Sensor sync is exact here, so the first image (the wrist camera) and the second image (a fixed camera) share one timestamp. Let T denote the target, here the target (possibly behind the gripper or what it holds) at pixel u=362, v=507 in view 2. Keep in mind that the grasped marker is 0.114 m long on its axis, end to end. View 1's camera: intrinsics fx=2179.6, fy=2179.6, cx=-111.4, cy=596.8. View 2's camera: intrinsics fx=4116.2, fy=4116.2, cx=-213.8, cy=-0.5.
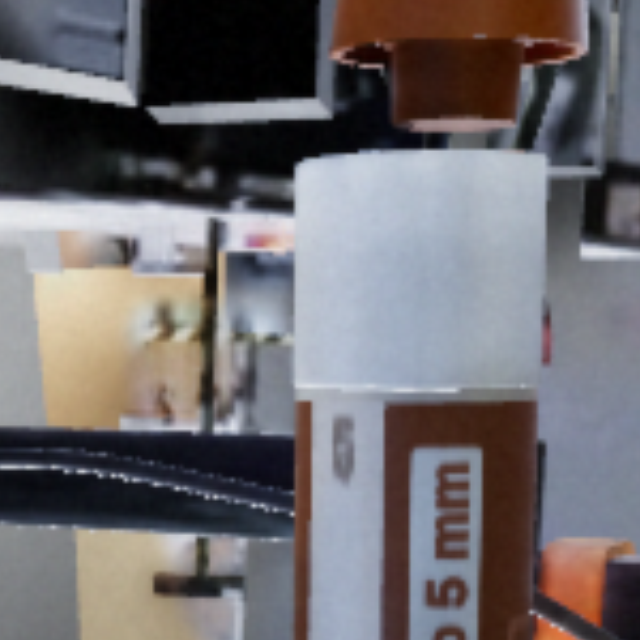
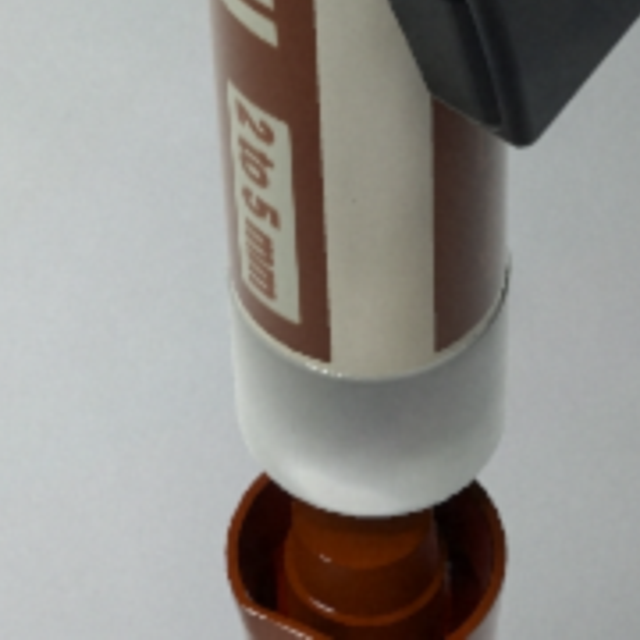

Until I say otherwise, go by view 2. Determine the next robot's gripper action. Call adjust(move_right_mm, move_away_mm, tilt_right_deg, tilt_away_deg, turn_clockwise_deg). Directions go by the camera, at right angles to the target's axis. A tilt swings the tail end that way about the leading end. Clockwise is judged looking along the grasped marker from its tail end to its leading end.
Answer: adjust(-1.0, -6.2, -1, 1, 0)
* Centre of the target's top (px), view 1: [453, 125]
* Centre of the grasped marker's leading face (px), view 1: [420, 159]
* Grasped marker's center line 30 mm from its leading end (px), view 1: [412, 568]
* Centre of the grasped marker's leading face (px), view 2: [372, 403]
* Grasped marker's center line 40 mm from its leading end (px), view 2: [359, 30]
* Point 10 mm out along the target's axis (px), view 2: [357, 423]
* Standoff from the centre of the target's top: 0.30 cm
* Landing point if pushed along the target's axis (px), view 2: [373, 428]
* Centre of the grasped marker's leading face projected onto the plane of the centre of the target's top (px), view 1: [421, 117]
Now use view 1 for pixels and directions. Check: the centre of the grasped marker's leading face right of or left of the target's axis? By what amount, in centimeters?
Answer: Left, 0.23 cm
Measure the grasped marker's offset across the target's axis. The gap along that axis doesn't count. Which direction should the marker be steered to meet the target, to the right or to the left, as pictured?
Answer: It should be steered to the right.
